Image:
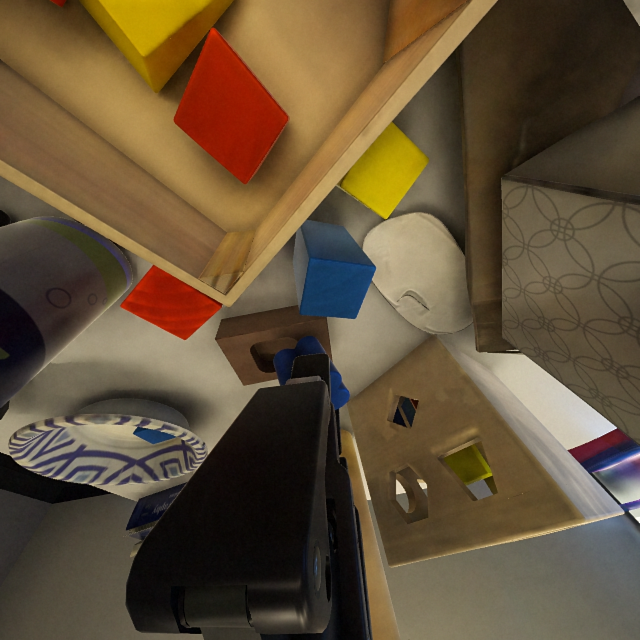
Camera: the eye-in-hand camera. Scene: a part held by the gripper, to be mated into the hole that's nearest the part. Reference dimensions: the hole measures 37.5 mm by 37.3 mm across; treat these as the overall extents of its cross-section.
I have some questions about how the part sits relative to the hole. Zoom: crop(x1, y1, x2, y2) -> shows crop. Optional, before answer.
crop(220, 230, 400, 410)
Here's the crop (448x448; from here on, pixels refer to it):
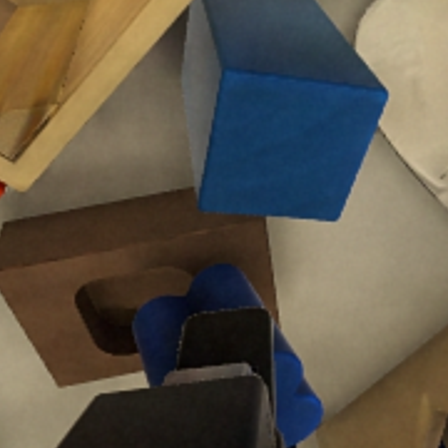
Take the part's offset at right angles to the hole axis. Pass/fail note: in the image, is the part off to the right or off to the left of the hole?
Off to the right
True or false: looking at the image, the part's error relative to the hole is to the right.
True
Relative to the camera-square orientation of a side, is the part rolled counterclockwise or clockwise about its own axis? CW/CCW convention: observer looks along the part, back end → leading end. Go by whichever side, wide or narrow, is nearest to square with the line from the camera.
counterclockwise
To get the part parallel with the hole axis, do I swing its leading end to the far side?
no
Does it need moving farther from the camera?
Yes.
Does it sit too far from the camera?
No.
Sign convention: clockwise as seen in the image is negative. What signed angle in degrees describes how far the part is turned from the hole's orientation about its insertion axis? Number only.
12
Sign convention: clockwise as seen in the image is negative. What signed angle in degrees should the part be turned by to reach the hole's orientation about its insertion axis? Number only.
-12
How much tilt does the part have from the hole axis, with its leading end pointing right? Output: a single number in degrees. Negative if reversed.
-13
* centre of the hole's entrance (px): (143, 314)
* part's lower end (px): (202, 325)
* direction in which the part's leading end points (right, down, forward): [-0.37, -0.43, 0.82]
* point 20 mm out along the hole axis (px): (143, 365)
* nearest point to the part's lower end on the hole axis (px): (143, 341)
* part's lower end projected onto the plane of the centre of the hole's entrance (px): (199, 298)
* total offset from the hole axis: 18.9 mm
